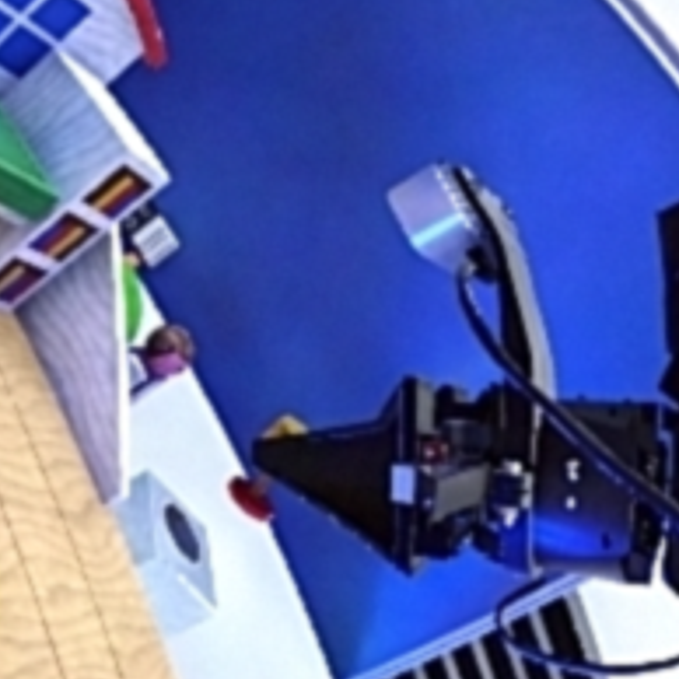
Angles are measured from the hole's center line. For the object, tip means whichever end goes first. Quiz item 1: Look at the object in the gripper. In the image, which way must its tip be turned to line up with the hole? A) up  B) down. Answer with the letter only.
A
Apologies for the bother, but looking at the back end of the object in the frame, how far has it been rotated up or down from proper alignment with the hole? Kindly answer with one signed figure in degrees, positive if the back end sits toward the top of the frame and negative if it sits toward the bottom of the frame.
+19°
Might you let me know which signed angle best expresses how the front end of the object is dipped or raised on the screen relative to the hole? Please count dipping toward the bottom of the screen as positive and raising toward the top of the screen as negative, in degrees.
+19°
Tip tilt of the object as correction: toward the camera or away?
As correction, the tip should be tilted 8° toward the camera.
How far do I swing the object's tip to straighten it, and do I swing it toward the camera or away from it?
8°, toward the camera
